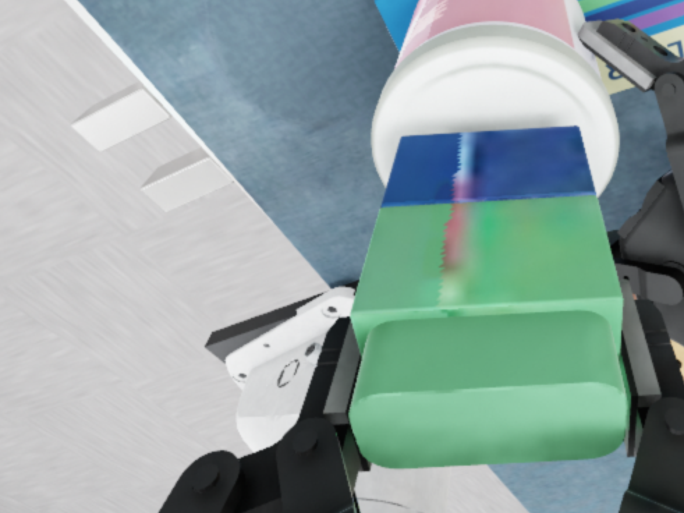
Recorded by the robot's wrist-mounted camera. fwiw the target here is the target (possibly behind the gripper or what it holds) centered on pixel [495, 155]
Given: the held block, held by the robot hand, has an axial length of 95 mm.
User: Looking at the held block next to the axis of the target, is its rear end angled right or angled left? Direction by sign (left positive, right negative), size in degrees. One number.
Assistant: -1
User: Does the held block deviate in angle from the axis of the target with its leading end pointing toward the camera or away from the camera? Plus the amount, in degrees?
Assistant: away, 3 deg
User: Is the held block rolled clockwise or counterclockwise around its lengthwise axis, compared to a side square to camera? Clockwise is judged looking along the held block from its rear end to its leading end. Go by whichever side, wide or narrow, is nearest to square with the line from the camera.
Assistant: counterclockwise
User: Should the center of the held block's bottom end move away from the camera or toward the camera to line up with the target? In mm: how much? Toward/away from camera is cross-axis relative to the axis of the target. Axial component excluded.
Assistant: toward, 9.1 mm
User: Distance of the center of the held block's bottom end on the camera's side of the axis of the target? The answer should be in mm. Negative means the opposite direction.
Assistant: -9.1
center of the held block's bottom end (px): (495, 201)
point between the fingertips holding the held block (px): (495, 314)
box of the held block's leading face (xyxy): [399, 124, 579, 267]
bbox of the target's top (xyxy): [372, 43, 618, 243]
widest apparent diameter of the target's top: 246 px
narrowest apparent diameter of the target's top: 200 px
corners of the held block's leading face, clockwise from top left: (399, 134), (579, 124), (579, 258), (423, 267)
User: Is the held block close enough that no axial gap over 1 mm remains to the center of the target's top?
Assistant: no
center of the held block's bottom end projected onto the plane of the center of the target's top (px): (496, 174)
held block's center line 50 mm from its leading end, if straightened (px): (492, 316)
